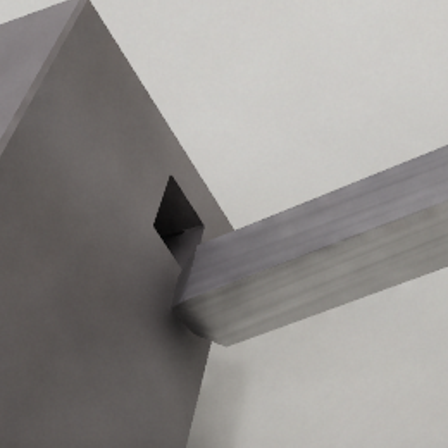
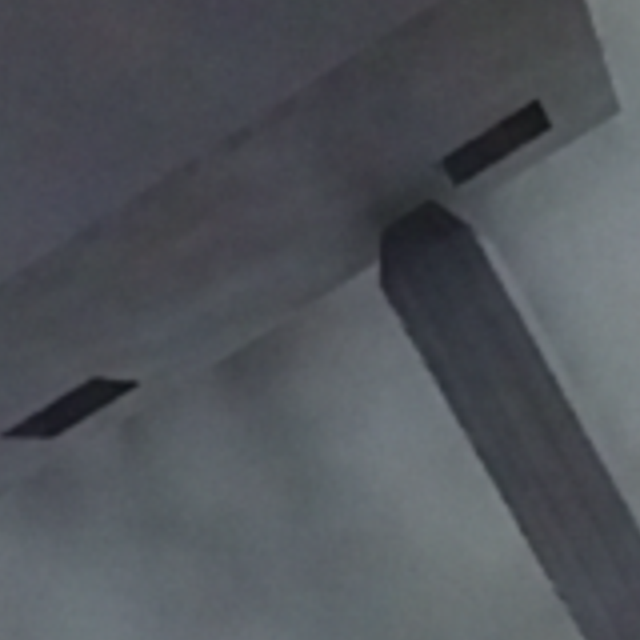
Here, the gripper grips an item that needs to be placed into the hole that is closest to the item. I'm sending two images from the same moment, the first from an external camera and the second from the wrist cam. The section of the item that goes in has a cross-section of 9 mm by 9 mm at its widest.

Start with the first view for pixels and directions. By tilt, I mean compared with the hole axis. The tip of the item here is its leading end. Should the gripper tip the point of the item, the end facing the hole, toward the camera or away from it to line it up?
Toward the camera

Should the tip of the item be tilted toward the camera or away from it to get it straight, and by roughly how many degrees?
Toward the camera, 3°

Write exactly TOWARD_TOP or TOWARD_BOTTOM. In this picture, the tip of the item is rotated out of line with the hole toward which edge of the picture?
TOWARD_BOTTOM

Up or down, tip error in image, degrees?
Down 6°

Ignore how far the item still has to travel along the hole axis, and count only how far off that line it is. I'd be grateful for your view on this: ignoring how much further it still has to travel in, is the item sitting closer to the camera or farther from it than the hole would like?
closer

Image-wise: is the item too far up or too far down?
Too far down
